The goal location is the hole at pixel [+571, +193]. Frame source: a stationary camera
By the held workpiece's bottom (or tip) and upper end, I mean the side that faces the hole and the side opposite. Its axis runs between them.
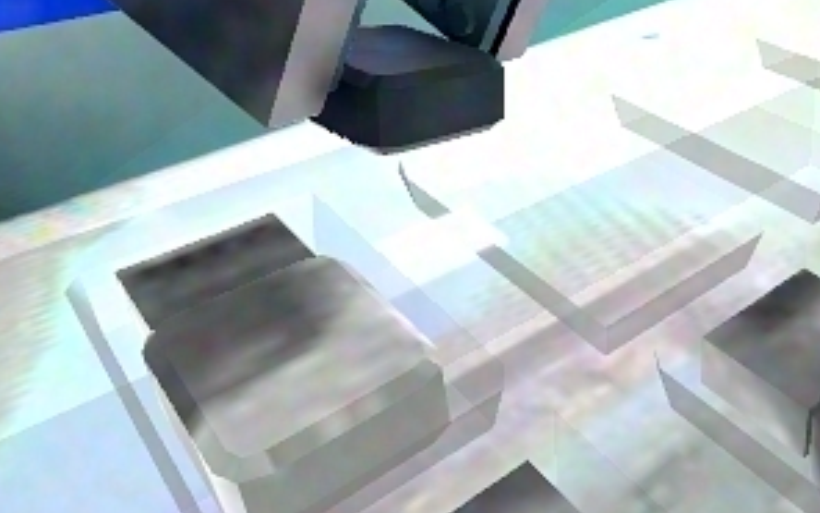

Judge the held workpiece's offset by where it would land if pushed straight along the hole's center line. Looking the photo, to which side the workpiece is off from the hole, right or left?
Left

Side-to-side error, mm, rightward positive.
-18 mm

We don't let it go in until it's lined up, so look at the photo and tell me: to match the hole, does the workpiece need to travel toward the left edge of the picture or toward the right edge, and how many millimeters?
Toward the right edge, 18 mm

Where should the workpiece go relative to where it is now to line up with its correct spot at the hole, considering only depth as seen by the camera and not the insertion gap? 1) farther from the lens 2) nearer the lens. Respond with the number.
2

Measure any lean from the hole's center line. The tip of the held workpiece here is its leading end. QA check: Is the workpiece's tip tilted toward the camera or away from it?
The tip is tilted 7° toward the camera.

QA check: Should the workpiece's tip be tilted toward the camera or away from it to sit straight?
The tip should be tilted 7° away from the camera.

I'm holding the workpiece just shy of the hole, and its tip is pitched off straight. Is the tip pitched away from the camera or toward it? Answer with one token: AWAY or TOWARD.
TOWARD

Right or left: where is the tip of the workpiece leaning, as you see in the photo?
left

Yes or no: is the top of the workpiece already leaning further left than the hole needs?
no

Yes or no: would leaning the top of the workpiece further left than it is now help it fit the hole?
yes
